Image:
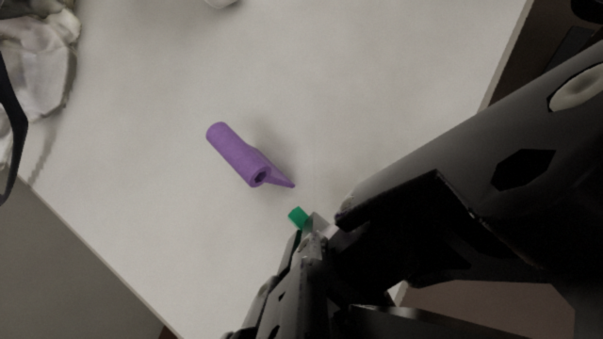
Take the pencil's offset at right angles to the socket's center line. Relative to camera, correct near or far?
Far
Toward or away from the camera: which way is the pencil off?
Toward the camera
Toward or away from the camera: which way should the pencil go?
Away from the camera
